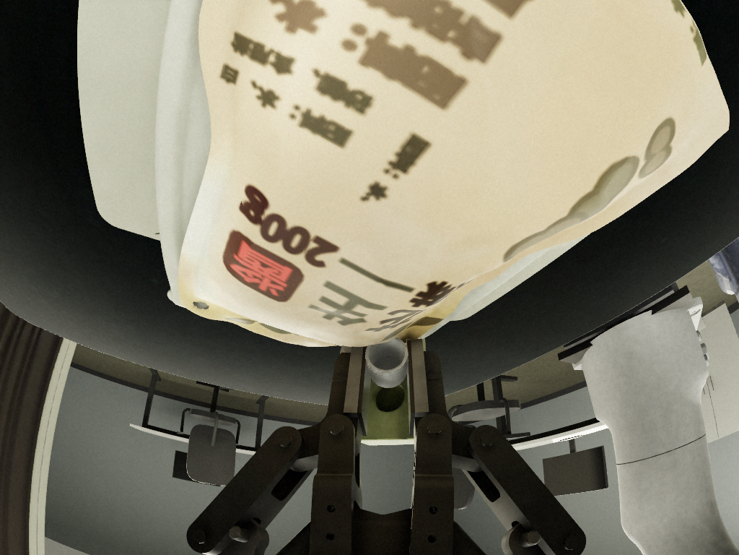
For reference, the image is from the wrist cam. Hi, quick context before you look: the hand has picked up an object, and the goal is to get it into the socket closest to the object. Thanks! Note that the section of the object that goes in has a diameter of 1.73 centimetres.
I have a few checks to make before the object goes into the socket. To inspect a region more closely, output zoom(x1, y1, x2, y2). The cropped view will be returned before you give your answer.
zoom(350, 340, 450, 440)
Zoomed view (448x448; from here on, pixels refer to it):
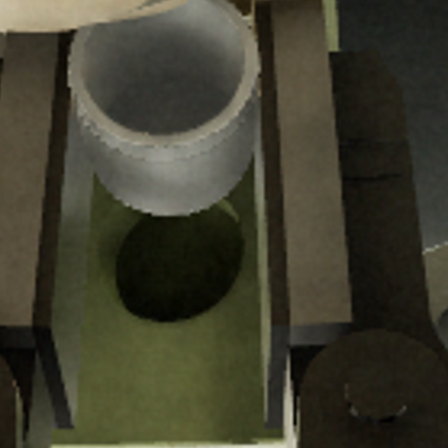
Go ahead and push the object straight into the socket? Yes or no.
No. Tilt the object's rear end 8 degrees to the left and 6 degrees toward the bottom of the picture, pivoting on its leading end. Move the object 6 mm to the left and 4 mm toward the bottom of the picture. Then push it straight in.
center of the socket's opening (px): (169, 249)
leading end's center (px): (171, 142)
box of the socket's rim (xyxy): [95, 178, 243, 321]
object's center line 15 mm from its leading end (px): (164, 79)
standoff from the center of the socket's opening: 30 mm
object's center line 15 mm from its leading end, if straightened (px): (142, 96)
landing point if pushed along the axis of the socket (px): (216, 214)
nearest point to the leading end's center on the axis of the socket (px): (114, 184)
